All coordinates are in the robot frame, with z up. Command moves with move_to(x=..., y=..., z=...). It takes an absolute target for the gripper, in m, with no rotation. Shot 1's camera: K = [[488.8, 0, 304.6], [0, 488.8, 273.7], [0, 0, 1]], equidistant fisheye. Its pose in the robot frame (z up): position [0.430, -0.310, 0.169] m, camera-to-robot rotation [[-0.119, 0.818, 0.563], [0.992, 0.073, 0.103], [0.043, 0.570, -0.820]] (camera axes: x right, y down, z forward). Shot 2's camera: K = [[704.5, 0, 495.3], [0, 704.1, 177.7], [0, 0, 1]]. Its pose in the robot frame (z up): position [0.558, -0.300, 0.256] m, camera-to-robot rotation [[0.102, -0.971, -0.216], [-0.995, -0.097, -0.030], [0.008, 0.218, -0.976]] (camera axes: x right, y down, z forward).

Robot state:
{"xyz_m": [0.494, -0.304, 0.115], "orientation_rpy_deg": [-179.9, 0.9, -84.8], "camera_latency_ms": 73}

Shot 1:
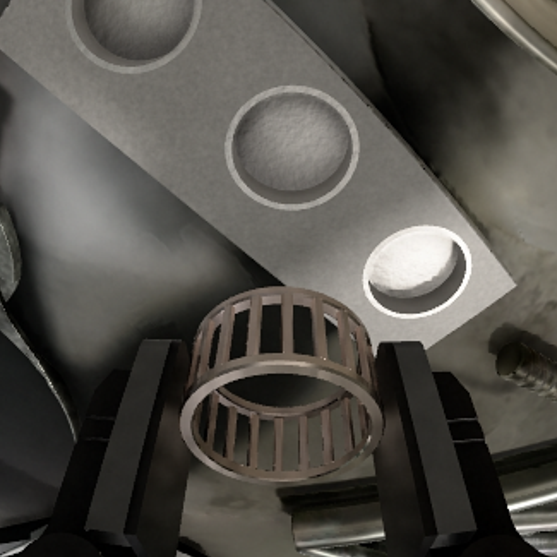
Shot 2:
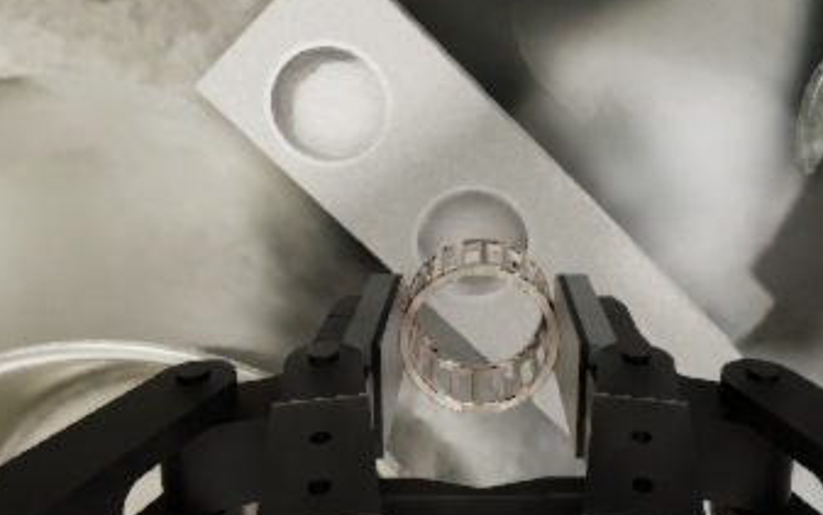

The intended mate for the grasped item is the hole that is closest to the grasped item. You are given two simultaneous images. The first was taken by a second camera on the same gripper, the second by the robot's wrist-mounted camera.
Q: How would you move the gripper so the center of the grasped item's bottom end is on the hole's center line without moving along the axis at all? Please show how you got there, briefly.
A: Now at [0.494, -0.304, 0.115]
Move by [-0.011, 0.002, 0.000]
x: 0.494 - 0.011 = 0.483
y: -0.304 + 0.002 = -0.302
z: 0.115 + 0.000 = 0.115
So: move_to(x=0.483, y=-0.302, z=0.115)
